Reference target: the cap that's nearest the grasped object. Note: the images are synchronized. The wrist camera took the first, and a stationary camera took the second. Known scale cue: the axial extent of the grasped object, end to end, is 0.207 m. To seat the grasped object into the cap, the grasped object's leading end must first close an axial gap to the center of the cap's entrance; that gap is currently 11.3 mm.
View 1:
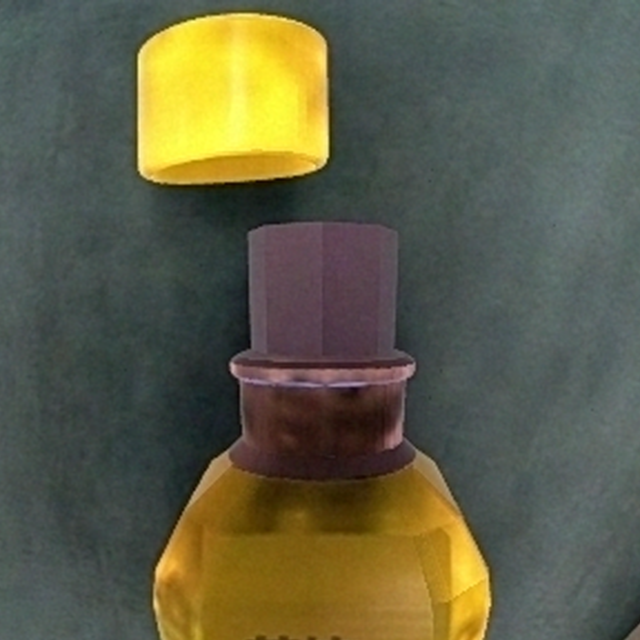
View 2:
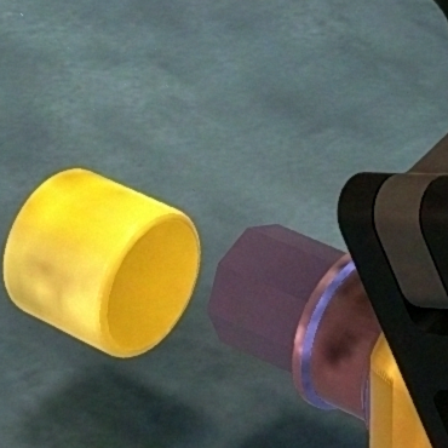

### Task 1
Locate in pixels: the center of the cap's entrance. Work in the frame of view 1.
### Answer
(233, 170)
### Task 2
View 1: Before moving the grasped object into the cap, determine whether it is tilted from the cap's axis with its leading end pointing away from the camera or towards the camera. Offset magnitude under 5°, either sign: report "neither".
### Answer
neither
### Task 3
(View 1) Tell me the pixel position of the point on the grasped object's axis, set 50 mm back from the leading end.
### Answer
(322, 492)
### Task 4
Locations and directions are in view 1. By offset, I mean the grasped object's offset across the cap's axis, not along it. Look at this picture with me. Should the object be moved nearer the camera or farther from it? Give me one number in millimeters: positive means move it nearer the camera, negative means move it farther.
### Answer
+0.6 mm
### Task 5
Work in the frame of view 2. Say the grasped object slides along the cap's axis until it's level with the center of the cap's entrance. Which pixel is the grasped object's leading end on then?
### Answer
(201, 260)
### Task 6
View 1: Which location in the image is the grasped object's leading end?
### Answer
(323, 228)
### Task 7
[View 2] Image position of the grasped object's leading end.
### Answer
(248, 282)
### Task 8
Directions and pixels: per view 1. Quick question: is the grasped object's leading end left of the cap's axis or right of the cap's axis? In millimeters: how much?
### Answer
right, 14.2 mm
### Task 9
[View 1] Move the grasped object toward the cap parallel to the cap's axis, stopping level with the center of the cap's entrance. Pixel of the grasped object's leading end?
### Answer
(323, 167)
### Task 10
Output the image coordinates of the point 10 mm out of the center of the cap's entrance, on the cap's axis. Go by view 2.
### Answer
(194, 305)
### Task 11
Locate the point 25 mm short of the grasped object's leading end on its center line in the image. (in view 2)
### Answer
(353, 329)
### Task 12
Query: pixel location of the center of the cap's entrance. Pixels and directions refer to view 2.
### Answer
(152, 285)
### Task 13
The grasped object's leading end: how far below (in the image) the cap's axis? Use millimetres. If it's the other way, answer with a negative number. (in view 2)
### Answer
-8.2
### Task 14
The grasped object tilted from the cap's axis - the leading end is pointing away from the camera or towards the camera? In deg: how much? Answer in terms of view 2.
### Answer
away, 1°
